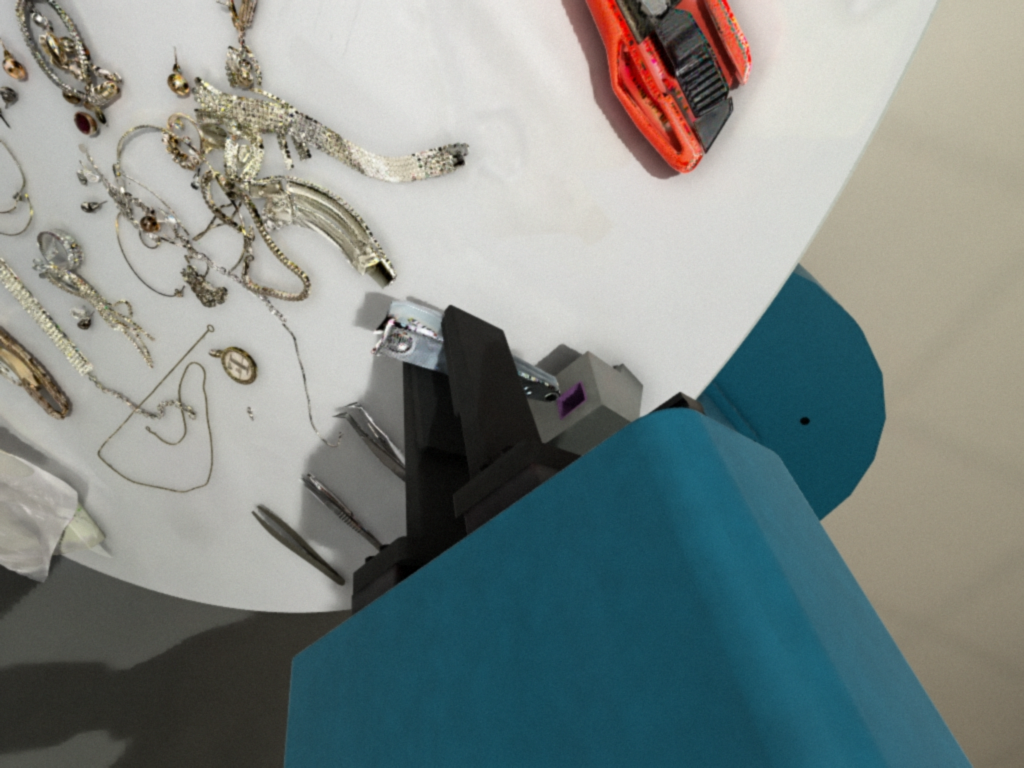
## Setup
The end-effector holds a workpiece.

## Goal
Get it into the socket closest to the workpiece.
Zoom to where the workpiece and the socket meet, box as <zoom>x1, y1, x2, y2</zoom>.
<zoom>520, 340, 640, 460</zoom>
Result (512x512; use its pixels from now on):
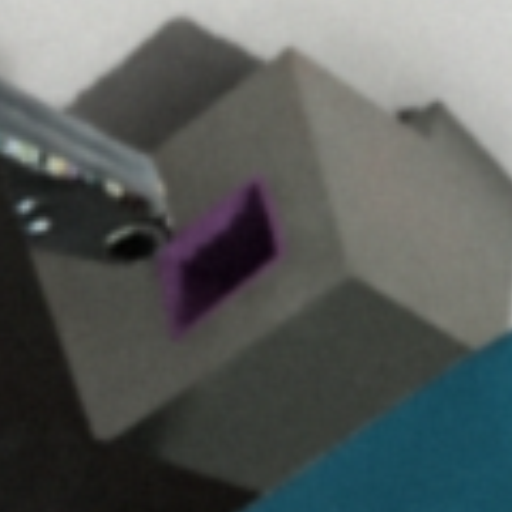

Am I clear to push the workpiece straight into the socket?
Not yet. Tilt the workpiece's rear end 5.7° up in the image, pivoting on its leading end. Twist it 4.3° counterclockwise, as seen from its rear end. Shift the workpiece 1 mm up in the image and 1 mm toward the camera. Then guide it straight in.

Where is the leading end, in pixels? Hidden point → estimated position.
x=156, y=227

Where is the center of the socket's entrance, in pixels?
x=218, y=256

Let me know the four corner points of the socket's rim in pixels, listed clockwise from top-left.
x=161, y=251, x=259, y=179, x=279, y=260, x=178, y=332

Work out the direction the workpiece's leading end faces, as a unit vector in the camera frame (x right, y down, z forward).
[0.78, 0.32, 0.54]

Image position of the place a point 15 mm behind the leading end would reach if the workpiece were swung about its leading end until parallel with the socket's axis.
x=43, y=161

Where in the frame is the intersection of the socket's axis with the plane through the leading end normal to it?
x=164, y=223

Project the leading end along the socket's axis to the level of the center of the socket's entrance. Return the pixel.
x=210, y=259
